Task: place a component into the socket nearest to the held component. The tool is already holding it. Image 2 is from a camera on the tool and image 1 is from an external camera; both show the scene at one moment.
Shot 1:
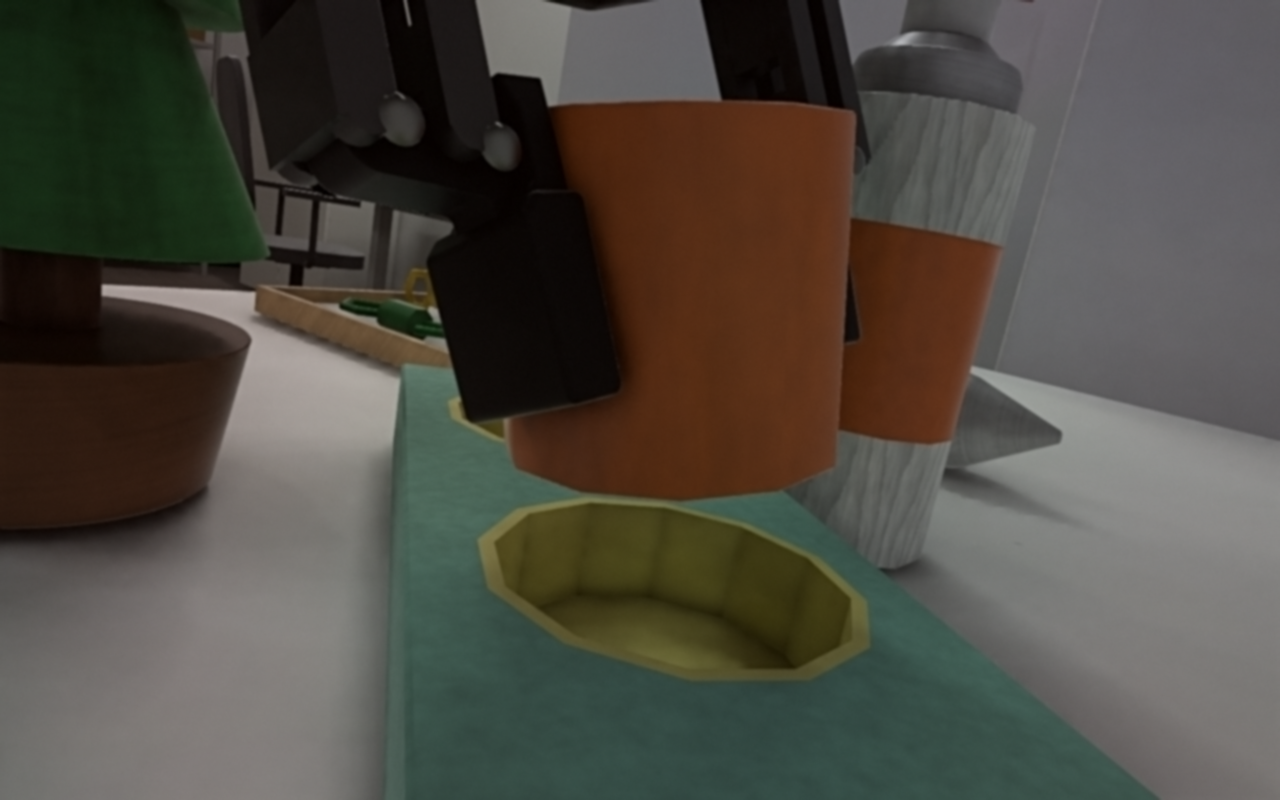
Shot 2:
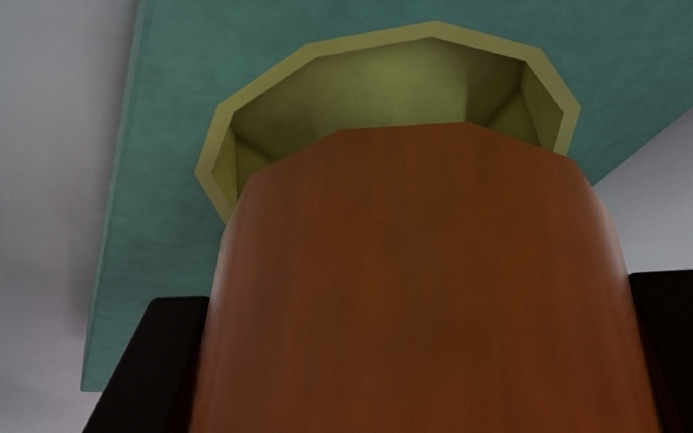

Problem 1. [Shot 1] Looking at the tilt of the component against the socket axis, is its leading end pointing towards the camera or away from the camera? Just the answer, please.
Away

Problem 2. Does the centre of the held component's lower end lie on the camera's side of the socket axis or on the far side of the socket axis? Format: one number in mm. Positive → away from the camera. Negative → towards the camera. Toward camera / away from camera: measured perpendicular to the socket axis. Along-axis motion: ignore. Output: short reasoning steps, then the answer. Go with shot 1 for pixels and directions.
Shot 1: leading end at (671,442), socket at (674,570)
Shot 2: leading end at (412,253), socket at (388,170)
Let g be the gap along the axis, d the offset away from shot 1's camera, and s the offset to the right in shot 1
s ≈ -3.7 mm
In shot 1 it looks 15.9 mm out along the axis: 0.92 g + 0.4 d + 0.01 s = 15.9
In shot 2 it looks 1.0 mm across the axis (right is positive): 0.81 d + 0.59 s = 1.0
Solving: g = 15.6 mm, d = 3.9 mm
Answer: 3.9

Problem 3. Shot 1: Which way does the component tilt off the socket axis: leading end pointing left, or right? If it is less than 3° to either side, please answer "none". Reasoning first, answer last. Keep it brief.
Leading end at (671,442)
30 mm back along its center line: (672,206)
If it were straight, that would be at (716,210)
The difference has a component of 42.6 px left
At about 8.17 px/mm, that's 42.6 / 8.17 = 5.2 mm
Its back end leans asin(5.2 / 30) = 10° that way, so its leading end points right
Answer: Right
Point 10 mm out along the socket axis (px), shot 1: (689,498)
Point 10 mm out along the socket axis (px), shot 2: (399,233)
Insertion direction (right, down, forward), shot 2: [-0.11, -0.85, 0.52]
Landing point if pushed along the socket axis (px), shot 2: (391,146)
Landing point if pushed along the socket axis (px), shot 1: (649,553)
